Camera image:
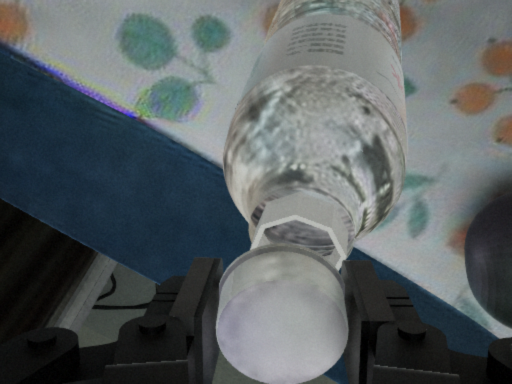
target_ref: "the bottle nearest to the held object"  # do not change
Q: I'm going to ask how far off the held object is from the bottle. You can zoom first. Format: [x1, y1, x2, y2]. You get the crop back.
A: [170, 164, 390, 384]
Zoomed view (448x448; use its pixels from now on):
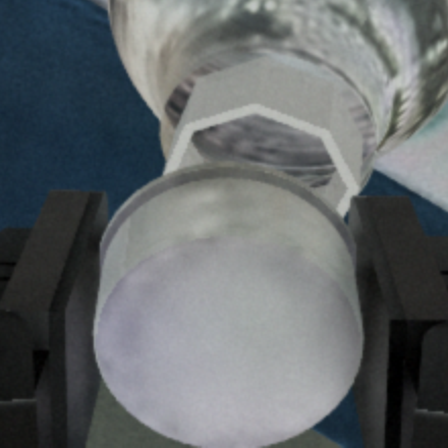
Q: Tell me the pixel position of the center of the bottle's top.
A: [259, 184]
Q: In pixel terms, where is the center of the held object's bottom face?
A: [227, 274]
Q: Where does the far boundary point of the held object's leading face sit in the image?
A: [211, 378]
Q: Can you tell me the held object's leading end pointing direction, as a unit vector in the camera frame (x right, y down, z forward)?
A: [0.04, -0.42, 0.90]
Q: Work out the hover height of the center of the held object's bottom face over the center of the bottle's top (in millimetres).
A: 17.4
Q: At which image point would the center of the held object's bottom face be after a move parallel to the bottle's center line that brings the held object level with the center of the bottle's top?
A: [245, 182]
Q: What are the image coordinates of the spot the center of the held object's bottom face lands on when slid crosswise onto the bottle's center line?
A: [242, 276]
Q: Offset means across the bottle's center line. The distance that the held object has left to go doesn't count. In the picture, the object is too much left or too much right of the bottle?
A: Too much left
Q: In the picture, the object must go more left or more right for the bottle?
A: More right
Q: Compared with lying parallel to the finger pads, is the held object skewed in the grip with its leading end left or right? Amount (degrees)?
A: 0 degrees
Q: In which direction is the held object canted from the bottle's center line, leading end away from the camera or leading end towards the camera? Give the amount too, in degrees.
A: 9 degrees away
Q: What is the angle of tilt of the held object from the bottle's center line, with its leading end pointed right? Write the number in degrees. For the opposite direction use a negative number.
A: -6
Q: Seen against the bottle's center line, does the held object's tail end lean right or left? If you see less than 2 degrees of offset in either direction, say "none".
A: Right
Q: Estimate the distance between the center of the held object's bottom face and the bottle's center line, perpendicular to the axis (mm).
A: 1.8
